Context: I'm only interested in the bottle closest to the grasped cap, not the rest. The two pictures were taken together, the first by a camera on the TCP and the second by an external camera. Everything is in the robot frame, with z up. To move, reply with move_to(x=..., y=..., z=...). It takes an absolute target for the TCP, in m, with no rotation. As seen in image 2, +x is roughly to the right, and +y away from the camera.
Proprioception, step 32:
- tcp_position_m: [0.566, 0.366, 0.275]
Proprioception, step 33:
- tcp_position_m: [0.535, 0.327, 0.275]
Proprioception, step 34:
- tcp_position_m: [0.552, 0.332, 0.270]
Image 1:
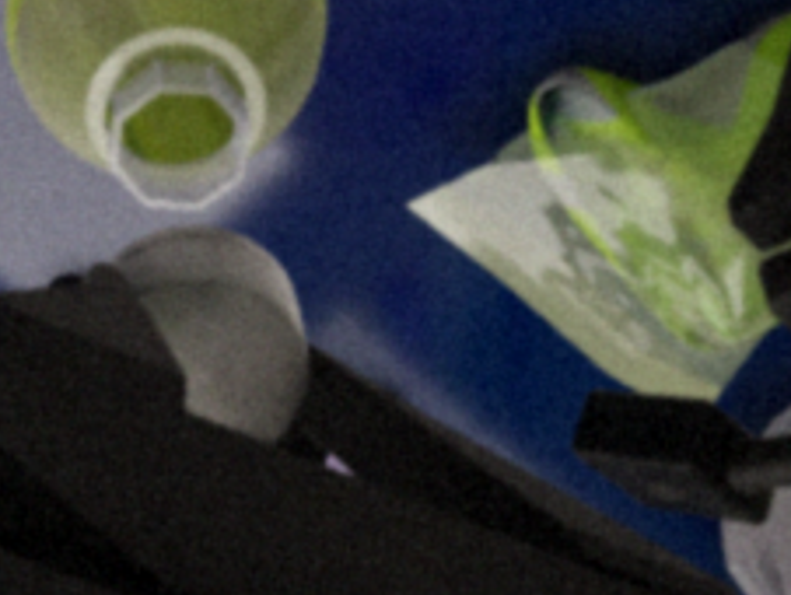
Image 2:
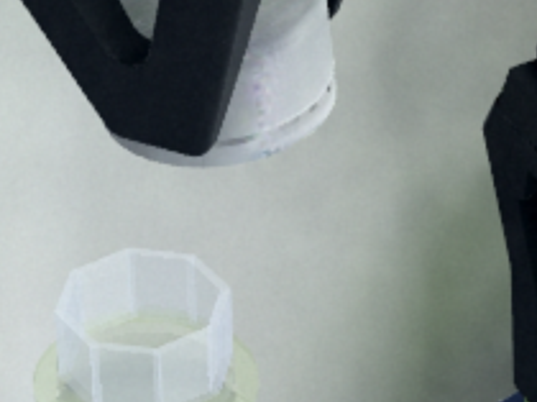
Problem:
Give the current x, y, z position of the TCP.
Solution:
[0.552, 0.332, 0.270]
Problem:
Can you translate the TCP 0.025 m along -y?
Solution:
move_to(x=0.552, y=0.307, z=0.270)
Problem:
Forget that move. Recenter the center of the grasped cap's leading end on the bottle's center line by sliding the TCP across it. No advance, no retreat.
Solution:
move_to(x=0.541, y=0.333, z=0.270)
